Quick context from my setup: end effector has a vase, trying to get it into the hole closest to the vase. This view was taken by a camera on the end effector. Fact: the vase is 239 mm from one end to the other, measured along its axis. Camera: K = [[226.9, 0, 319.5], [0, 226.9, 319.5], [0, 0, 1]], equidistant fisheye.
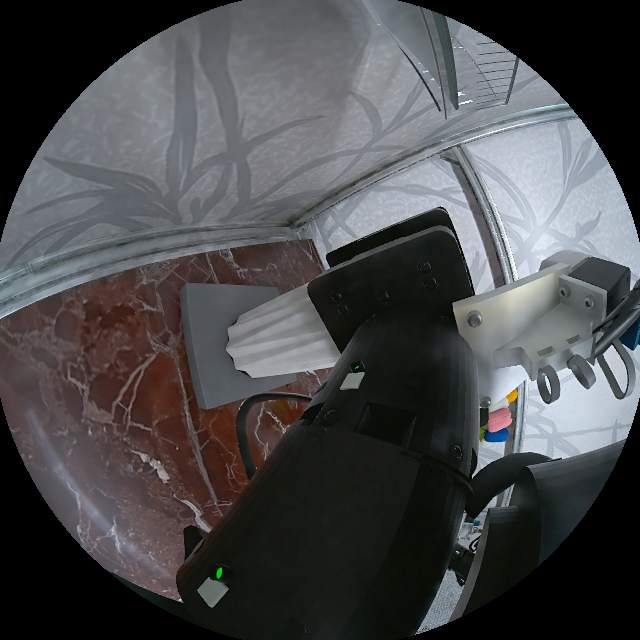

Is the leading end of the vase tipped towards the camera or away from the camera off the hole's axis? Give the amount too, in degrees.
Towards, 1.0°
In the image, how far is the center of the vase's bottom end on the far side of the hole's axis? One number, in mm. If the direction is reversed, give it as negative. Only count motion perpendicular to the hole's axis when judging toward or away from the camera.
-8.6
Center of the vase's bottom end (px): [252, 345]
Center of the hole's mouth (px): [256, 345]
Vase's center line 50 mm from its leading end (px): [277, 338]
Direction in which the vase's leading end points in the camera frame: [-0.77, 0.25, 0.59]
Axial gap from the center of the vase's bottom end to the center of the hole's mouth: 4.5 mm
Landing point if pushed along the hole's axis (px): [250, 346]
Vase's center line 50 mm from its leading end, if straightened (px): [277, 338]
